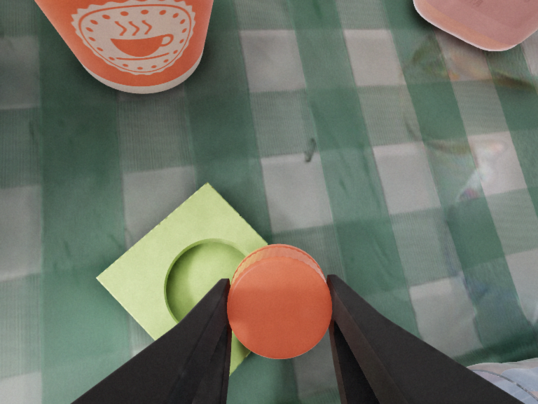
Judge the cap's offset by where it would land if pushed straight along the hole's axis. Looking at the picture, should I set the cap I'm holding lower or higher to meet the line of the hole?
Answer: higher

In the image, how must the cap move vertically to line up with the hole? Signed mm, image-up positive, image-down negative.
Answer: +2 mm

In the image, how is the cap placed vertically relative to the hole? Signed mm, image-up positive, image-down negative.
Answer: -2 mm

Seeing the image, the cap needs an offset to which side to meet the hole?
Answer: The left

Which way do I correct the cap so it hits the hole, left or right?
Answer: left

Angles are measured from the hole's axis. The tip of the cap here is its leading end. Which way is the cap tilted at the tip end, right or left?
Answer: Right

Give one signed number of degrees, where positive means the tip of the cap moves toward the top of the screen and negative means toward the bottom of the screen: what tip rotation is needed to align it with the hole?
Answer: -19
